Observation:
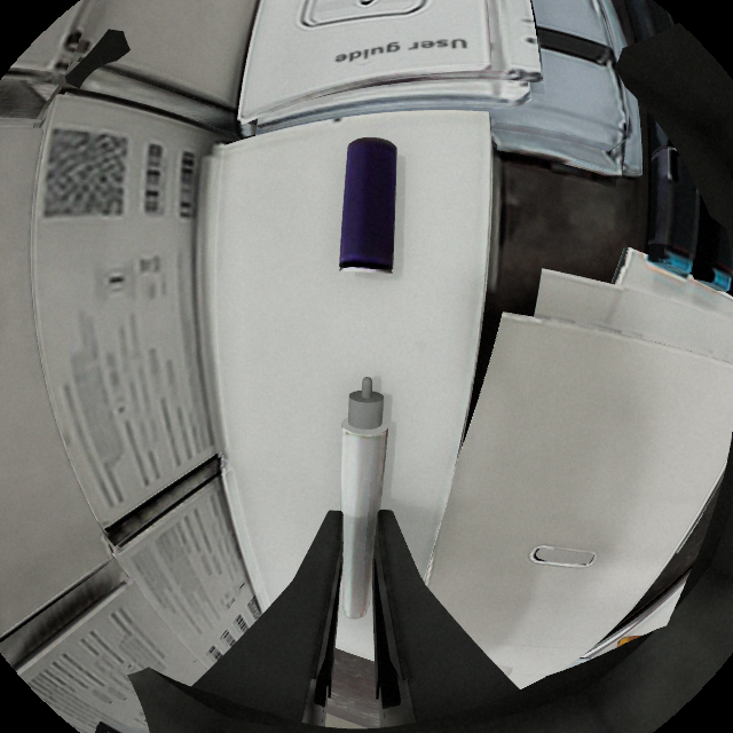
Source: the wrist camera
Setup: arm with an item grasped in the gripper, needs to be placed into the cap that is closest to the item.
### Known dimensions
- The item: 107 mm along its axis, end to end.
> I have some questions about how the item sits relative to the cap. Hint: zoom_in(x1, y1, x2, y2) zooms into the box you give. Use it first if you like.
zoom_in(240, 210, 520, 490)
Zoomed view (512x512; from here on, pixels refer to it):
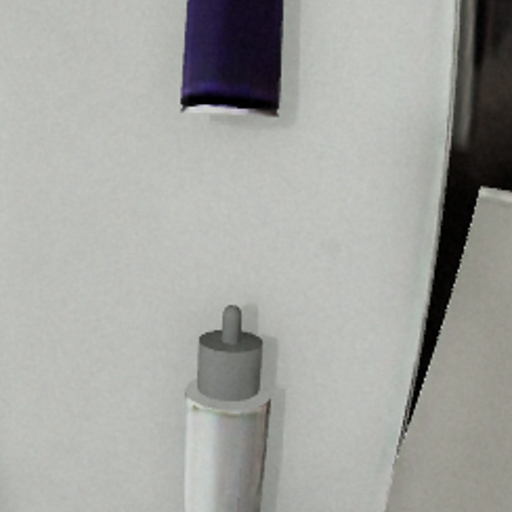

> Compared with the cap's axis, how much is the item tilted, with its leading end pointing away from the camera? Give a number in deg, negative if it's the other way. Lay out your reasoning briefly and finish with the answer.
Leading end at (232, 305)
30 mm back along its center line: (222, 482)
If it were straight, that would be at (222, 478)
The difference has a component of 4.4 px toward the camera
At about 3.62 px/mm, that's 4.4 / 3.62 = 1.2 mm
Its back end leans asin(1.2 / 30) = 2° that way, so its leading end points away from the camera
Final answer: 2

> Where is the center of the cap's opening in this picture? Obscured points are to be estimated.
(229, 113)

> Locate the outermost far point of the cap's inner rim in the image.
(230, 113)

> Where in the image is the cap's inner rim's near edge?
(229, 114)

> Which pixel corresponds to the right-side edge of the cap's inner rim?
(270, 116)

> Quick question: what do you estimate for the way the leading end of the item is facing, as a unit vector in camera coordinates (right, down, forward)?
[0.05, -0.96, -0.26]

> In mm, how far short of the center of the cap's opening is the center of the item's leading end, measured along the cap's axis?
26.5 mm

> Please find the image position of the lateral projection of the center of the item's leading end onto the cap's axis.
(219, 304)

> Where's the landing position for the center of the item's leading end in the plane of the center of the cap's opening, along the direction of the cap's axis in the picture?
(243, 114)
